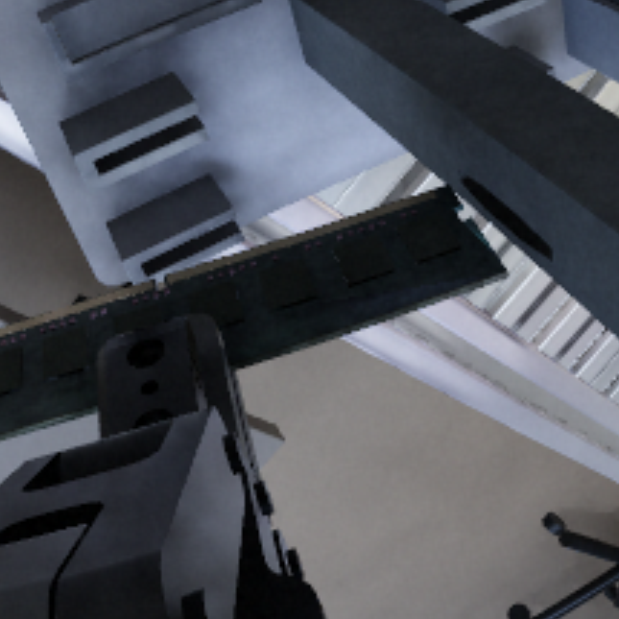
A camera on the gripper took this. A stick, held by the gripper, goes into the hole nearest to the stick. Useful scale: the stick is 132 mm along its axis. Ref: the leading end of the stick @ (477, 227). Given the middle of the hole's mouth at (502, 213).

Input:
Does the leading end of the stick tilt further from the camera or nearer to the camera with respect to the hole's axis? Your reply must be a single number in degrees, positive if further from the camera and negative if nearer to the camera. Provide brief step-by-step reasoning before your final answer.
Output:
If it were straight, the stick would be seen about 69° from end-on
It's seen about 76° from end-on
Its back end leans 76 - 69 = 7° further from the camera, so its leading end points nearer to the camera
Answer: -7
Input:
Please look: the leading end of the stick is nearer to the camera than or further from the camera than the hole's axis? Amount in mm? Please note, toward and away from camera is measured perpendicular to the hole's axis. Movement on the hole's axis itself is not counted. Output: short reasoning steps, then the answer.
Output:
Leading end at (477, 227), hole at (502, 213)
Gap along the axis ≈ 7.7 mm
Pushed straight in, it lands at (510, 211)
Its miss has a component of 8.1 px nearer to the camera
Scale that way ≈ 2.0 px/mm
Offset = 8.1 / 2.0 = 4.0 mm
Answer: 4.0 mm nearer
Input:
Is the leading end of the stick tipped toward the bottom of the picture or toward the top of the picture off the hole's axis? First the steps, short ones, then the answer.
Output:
Leading end at (477, 227)
50 mm back along its center line: (226, 309)
If it were straight, that would be at (240, 343)
The difference has a component of 36.7 px toward the top of the picture
At about 5.48 px/mm, that's 36.7 / 5.48 = 6.7 mm
Its back end leans asin(6.7 / 50) = 8° that way, so its leading end points toward the bottom of the picture
Answer: down
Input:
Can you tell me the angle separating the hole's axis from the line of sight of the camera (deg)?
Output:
67
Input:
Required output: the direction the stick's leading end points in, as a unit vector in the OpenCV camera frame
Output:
[0.95, -0.31, 0.09]
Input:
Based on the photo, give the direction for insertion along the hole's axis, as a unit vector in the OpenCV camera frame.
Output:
[0.88, -0.42, 0.22]
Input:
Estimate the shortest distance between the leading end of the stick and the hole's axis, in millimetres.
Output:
4.0
